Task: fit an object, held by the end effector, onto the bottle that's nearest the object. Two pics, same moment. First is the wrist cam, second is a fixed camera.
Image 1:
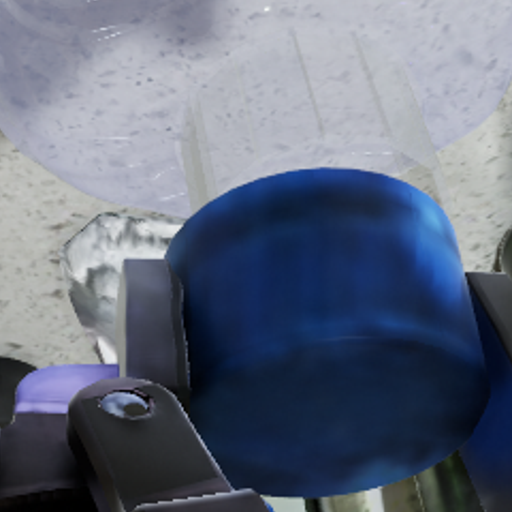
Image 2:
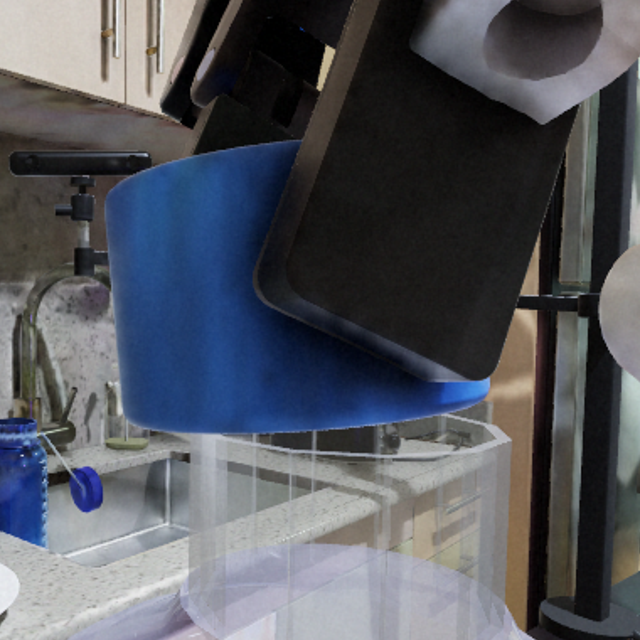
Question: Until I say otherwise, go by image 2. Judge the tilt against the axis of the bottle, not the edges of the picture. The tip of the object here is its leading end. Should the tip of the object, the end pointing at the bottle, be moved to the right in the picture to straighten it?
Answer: No

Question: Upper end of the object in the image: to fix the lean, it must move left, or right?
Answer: right

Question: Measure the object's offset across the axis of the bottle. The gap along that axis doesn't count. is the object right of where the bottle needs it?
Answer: no

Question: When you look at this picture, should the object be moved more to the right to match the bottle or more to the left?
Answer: right
